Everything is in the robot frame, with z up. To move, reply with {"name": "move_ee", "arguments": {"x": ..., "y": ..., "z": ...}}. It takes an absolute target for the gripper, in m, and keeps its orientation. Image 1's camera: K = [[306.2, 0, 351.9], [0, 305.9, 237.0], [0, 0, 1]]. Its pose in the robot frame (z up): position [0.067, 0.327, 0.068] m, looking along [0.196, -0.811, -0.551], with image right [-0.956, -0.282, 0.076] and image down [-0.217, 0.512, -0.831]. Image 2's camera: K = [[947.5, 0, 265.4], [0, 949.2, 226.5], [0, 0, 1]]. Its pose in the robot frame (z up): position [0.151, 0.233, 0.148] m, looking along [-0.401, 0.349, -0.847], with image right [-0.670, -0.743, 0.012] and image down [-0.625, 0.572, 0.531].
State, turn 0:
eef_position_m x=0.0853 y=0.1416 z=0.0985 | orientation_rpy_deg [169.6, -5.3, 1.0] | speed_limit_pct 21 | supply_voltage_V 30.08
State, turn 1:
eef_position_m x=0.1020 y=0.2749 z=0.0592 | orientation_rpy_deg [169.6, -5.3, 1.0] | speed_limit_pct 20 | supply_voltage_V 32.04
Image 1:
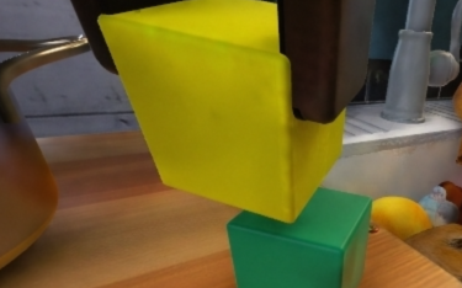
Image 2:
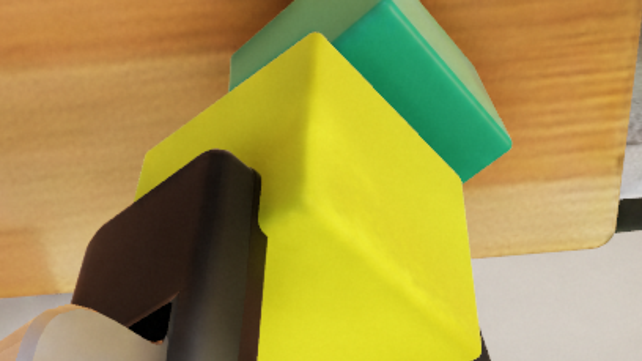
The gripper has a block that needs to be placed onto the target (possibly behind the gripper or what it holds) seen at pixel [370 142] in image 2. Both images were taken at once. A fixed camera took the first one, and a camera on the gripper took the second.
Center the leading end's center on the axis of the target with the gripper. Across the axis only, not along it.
{"name": "move_ee", "arguments": {"x": 0.0934, "y": 0.2692, "z": 0.0592}}
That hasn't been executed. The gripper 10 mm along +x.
{"name": "move_ee", "arguments": {"x": 0.1120, "y": 0.2749, "z": 0.0592}}
